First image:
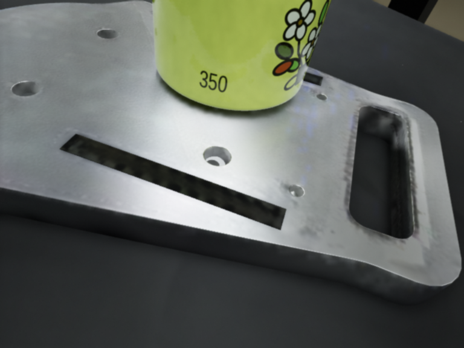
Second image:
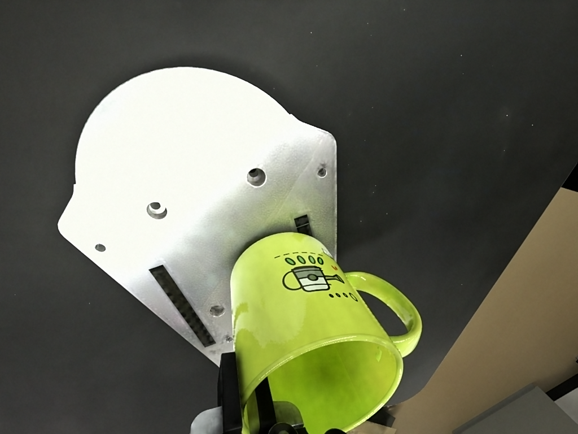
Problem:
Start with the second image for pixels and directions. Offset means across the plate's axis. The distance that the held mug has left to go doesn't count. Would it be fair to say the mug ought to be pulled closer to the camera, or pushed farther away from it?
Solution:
pulled

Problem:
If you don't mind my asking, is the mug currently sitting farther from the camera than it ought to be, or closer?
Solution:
farther

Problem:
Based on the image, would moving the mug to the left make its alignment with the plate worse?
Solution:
No

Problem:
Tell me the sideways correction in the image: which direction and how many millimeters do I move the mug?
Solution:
Left, 30.5 mm

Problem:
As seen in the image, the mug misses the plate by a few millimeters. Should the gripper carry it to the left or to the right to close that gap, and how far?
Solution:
To the left, 30.5 mm
